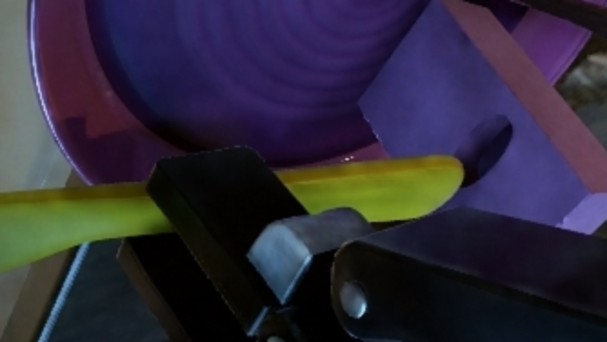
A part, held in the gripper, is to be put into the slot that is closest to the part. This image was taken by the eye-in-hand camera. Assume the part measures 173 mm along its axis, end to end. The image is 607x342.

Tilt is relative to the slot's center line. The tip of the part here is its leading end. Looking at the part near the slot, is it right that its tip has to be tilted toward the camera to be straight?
No

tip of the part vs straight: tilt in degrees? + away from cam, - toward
-4°

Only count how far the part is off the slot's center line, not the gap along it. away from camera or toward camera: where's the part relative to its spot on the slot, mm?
away from camera, 1.7 mm

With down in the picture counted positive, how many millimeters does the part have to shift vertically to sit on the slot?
-9.6 mm

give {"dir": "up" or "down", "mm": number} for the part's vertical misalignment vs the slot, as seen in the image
{"dir": "down", "mm": 9.6}
